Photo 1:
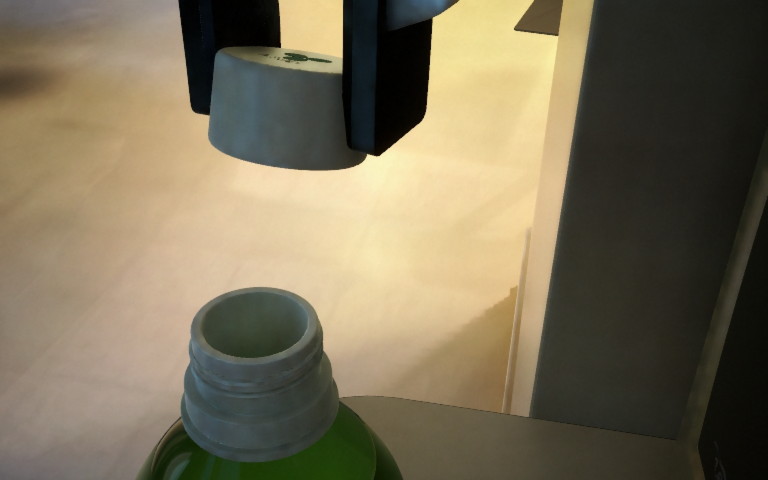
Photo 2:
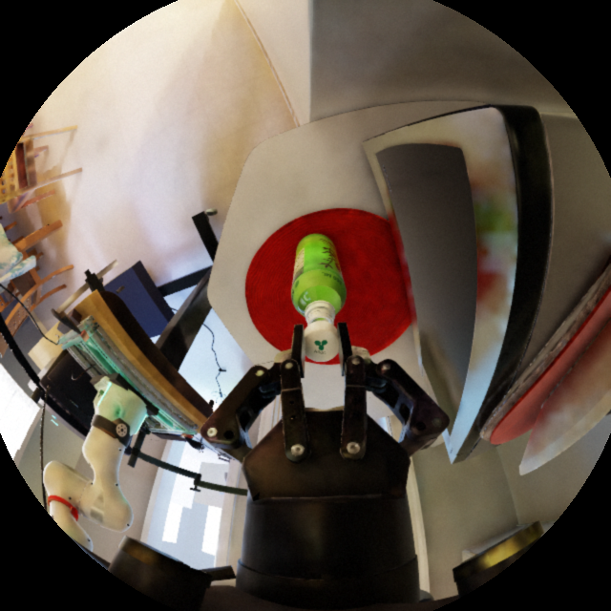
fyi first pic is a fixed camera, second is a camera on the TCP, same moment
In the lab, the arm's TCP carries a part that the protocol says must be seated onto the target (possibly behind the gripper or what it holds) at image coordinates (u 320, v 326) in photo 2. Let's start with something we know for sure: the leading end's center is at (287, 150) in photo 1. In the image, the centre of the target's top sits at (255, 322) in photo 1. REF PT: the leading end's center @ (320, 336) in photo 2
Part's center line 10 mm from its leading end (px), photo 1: (293, 98)
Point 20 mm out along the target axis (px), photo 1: (248, 236)
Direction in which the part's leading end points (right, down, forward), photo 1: [-0.14, 0.94, 0.31]
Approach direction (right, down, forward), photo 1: [-0.02, 0.84, 0.54]
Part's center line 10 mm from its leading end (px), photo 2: (321, 342)
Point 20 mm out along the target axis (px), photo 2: (321, 340)
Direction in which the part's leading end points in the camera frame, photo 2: [0.04, -0.33, 0.94]
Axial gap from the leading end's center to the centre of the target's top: 30.9 mm
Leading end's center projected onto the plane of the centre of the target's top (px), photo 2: (319, 314)
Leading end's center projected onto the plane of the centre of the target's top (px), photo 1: (293, 283)
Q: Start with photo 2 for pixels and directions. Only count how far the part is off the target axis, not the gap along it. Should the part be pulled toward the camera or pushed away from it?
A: pushed
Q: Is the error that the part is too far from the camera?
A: No
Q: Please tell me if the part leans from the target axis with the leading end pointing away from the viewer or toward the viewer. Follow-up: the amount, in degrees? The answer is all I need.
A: 15.4° away
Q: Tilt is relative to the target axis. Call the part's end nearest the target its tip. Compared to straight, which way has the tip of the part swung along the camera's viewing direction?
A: Away from the camera
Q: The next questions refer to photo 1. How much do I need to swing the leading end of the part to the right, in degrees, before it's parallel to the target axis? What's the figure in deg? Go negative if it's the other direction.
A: 8.6
